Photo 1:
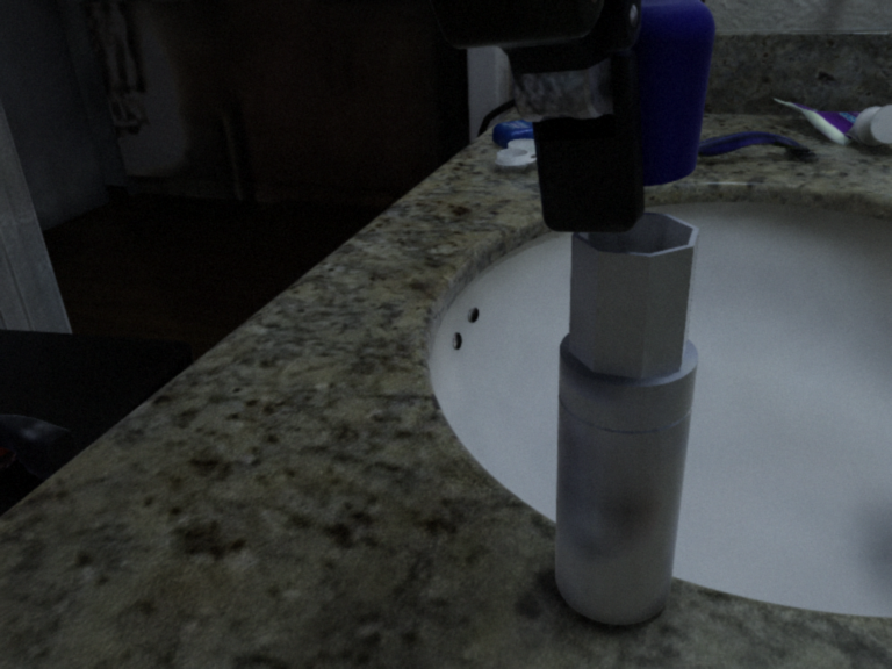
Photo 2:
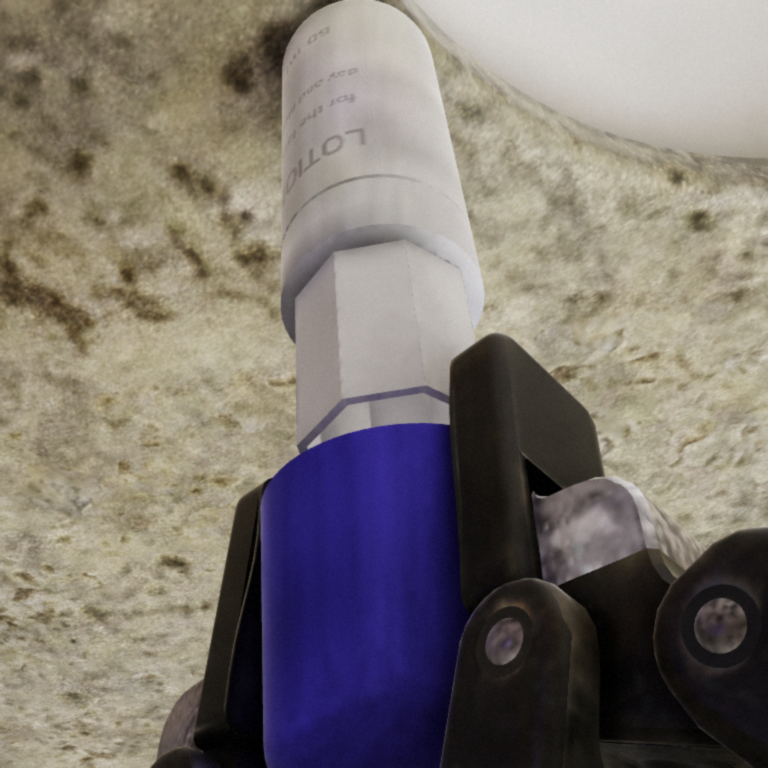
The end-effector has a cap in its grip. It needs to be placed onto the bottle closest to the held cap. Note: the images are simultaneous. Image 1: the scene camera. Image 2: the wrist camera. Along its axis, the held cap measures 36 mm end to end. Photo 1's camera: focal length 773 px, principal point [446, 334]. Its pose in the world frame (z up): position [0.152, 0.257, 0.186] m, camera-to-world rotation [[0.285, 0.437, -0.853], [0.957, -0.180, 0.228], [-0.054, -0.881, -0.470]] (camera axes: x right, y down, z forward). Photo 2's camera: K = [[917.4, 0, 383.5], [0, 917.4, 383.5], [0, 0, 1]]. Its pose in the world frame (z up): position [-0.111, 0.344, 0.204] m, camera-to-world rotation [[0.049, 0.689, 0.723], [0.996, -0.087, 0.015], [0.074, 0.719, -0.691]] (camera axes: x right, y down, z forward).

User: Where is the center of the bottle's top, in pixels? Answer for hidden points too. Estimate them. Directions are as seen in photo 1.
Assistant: [636, 231]

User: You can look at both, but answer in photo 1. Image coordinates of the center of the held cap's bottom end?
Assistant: [618, 158]

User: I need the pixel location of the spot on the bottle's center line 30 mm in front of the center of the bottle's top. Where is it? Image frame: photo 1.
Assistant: [644, 104]

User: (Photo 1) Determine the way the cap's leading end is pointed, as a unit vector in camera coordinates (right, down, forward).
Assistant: [0.02, 0.84, 0.54]

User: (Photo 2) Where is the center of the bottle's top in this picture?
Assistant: [399, 456]

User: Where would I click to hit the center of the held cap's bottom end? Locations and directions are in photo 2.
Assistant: [400, 506]

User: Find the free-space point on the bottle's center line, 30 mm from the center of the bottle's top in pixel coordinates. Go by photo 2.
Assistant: [420, 640]

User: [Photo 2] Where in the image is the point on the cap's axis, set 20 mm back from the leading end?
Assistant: [417, 654]

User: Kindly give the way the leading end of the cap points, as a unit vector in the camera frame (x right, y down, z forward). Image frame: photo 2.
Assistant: [-0.08, -0.77, 0.63]

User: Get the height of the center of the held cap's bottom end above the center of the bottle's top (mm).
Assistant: 16

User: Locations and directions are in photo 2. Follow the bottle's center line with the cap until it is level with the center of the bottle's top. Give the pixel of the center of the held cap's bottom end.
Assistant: [391, 416]

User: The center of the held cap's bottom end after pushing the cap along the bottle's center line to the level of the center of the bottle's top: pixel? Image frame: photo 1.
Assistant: [615, 220]

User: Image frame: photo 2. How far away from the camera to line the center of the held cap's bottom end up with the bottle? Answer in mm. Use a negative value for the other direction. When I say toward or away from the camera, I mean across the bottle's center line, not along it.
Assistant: 9

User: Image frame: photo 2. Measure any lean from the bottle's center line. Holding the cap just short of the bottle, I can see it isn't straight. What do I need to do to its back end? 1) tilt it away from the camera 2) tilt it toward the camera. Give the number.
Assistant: 2

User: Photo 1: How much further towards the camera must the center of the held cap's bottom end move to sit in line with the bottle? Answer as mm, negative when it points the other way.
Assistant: 7

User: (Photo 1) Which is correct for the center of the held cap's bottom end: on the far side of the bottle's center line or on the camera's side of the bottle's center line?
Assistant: Far side
